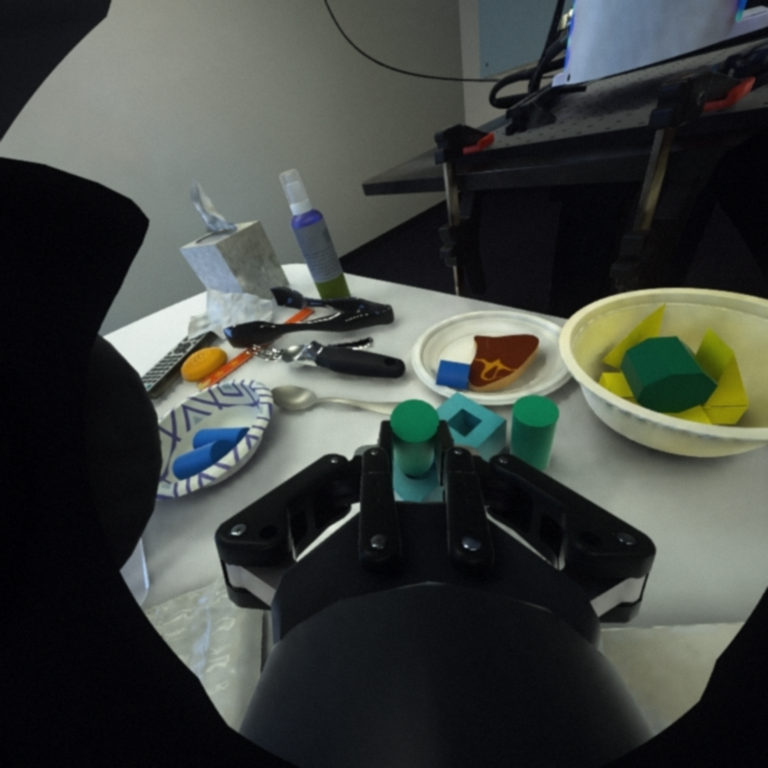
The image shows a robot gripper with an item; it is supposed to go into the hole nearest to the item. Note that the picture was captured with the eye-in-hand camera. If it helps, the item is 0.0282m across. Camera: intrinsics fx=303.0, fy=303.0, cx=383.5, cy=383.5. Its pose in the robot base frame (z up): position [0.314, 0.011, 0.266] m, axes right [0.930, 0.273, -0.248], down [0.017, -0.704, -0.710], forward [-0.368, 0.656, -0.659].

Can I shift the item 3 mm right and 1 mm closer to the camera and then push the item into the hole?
No. Tilt the item's tail end 7° left and 15° farther from the camera, pivoting on its lower end. Then make that move, and push it straight in.
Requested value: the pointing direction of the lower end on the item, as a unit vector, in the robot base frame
[-0.23, 0.17, -0.96]
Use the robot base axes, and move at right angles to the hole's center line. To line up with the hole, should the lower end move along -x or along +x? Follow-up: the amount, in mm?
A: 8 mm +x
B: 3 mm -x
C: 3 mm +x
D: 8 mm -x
C
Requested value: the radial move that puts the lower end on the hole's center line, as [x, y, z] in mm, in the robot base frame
[2.9, 0.2, 0.0]
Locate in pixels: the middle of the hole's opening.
(419, 461)
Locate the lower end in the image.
(413, 456)
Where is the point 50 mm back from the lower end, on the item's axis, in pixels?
(414, 426)
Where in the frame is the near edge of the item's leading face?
(418, 475)
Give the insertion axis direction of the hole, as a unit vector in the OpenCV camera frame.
[0.25, 0.71, 0.66]
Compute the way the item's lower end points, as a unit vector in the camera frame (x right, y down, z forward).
[0.07, 0.56, 0.83]
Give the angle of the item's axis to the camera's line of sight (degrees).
21°
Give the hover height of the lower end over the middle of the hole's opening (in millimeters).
7 mm
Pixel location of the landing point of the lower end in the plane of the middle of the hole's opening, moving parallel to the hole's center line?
(415, 461)
